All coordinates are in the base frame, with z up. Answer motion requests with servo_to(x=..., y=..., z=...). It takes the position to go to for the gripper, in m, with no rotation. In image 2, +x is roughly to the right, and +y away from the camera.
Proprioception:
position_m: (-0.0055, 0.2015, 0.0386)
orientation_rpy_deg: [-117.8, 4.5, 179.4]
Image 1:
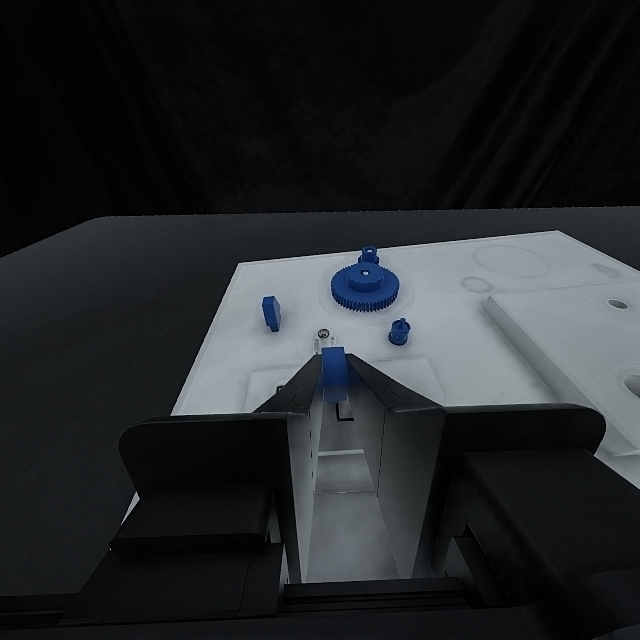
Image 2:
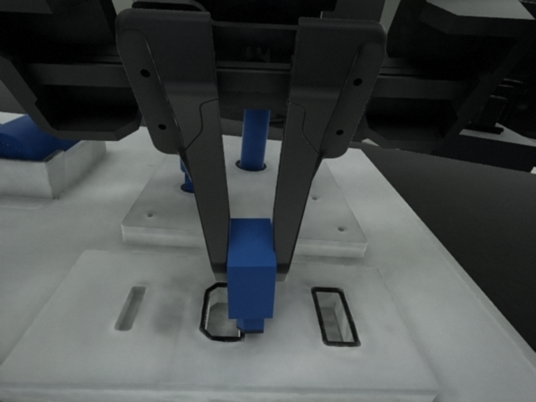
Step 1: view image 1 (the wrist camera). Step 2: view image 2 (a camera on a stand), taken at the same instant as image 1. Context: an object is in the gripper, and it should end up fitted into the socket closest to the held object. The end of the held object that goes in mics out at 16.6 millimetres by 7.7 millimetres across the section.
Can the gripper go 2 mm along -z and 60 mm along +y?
servo_to(x=-0.0055, y=0.2615, z=0.0366)
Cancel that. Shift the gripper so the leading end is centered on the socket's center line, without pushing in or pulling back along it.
servo_to(x=-0.0132, y=0.2061, z=0.0386)
